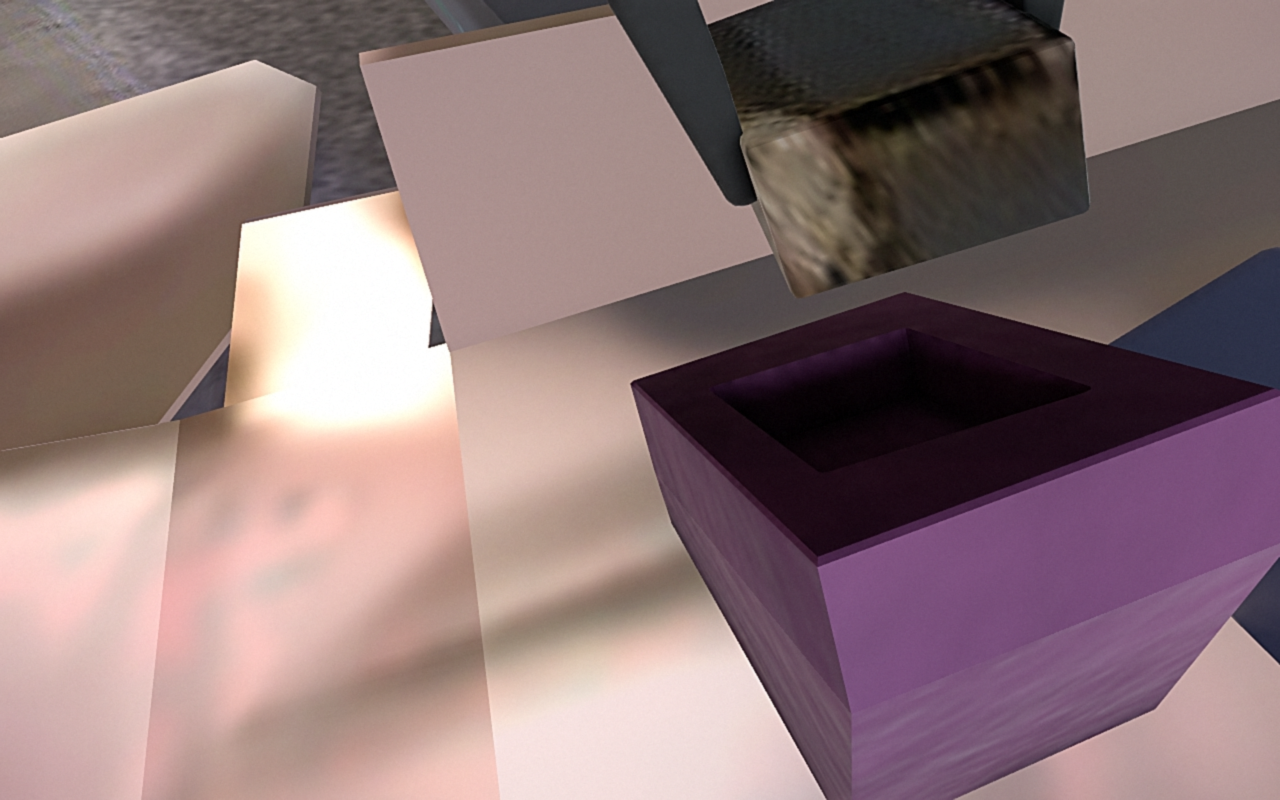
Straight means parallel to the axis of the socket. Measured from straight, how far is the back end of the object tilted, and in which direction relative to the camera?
20°, toward the camera

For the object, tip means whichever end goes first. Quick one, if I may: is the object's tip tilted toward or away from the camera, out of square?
Away

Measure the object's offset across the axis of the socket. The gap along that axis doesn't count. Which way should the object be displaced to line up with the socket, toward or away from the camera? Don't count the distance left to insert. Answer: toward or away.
away

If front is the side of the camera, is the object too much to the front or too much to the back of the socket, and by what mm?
Too much to the front, 1.6 mm.

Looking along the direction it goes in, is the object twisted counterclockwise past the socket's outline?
No.

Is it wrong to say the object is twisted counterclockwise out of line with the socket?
Yes

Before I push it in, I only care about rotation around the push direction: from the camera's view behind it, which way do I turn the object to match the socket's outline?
Counterclockwise

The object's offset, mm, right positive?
6.1 mm

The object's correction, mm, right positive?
-6.1 mm

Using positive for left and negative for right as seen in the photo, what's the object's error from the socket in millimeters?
-6.1 mm
